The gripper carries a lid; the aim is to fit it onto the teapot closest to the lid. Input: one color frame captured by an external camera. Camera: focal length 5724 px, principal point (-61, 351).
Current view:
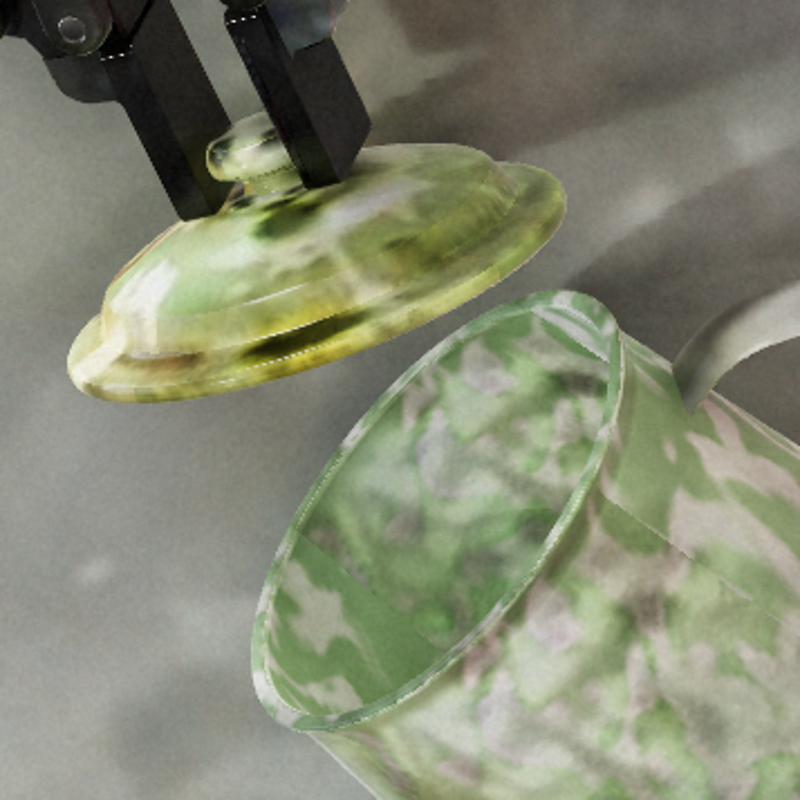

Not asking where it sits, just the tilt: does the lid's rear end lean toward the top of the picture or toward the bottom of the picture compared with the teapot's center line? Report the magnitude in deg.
up, 30°
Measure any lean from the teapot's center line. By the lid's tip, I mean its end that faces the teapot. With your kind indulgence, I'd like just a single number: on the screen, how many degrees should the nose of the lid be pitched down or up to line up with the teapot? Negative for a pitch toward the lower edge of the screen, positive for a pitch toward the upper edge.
+30°
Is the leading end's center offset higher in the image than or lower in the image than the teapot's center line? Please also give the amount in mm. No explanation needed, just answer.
higher, 18.0 mm
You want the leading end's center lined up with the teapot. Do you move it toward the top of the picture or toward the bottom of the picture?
down
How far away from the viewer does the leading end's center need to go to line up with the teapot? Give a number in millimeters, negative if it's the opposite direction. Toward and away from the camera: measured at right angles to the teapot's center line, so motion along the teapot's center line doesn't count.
-18.7
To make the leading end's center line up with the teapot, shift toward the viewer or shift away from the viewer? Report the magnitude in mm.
toward, 18.7 mm
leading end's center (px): (319, 290)
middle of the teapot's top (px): (431, 505)
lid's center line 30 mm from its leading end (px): (263, 140)
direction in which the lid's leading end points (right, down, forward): [0.35, 0.90, 0.25]
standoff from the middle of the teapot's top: 35.5 mm
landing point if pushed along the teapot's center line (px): (458, 401)
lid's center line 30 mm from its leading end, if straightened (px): (199, 194)
